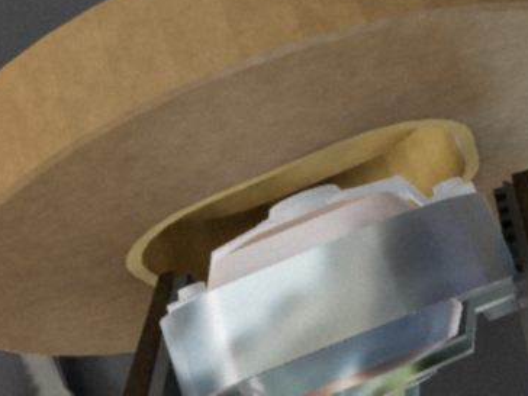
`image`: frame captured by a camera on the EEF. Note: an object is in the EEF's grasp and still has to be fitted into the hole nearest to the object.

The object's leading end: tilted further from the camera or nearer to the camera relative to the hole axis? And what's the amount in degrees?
nearer, 10°
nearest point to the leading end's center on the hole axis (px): (312, 223)
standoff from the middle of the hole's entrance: 1.6 mm
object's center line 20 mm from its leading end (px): (343, 305)
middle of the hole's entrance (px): (309, 215)
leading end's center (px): (302, 198)
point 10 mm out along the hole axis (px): (327, 263)
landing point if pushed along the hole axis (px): (299, 190)

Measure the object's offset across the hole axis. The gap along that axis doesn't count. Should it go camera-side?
No.
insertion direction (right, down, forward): [-0.30, -0.80, 0.52]
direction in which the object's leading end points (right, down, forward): [-0.34, -0.87, 0.36]
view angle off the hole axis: 72°

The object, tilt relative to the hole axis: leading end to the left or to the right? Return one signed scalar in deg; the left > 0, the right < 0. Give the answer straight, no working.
1
